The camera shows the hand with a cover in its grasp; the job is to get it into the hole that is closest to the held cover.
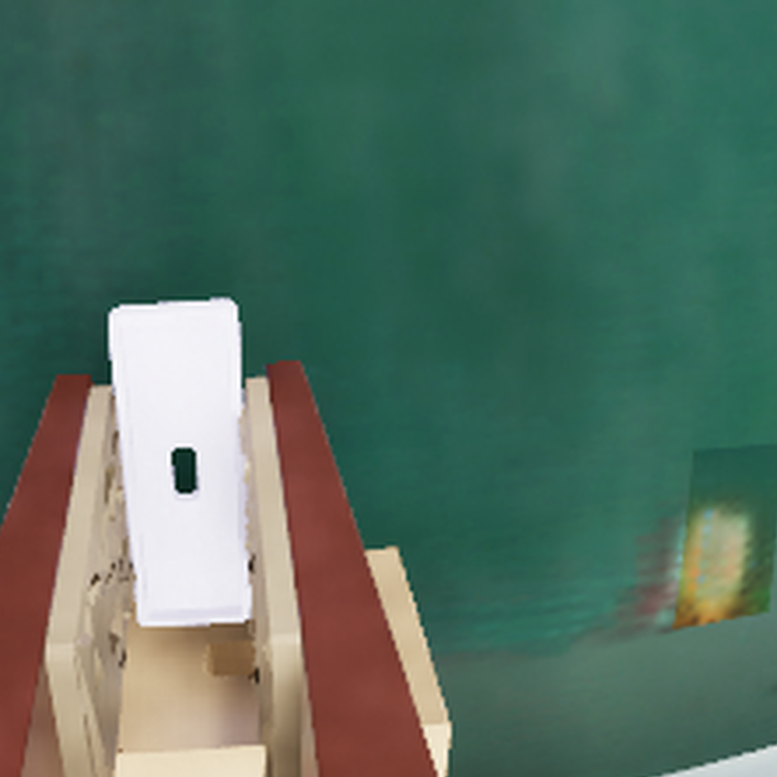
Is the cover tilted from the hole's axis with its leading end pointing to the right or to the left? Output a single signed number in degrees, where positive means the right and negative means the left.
-1
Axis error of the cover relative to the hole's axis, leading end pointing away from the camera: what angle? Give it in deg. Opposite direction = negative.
-5
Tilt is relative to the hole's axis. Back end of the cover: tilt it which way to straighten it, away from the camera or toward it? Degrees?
Toward the camera, 5°
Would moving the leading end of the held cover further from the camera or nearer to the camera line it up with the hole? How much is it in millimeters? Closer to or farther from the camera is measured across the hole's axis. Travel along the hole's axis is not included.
0 mm
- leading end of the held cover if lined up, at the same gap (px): (268, 609)
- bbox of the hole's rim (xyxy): [204, 632, 337, 677]
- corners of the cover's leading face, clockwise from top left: (139, 610), (251, 604), (253, 622), (138, 628)
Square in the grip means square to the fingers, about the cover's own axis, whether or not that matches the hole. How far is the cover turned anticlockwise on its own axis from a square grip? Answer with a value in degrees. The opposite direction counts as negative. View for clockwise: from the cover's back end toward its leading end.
1
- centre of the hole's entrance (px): (270, 655)
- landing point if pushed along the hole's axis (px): (199, 662)
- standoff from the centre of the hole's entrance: 7 mm
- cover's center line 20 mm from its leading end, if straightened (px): (181, 465)
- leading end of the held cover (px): (195, 616)
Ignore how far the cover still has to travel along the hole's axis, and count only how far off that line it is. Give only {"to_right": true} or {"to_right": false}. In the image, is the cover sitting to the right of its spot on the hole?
{"to_right": false}
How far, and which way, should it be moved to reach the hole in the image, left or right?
8 mm right
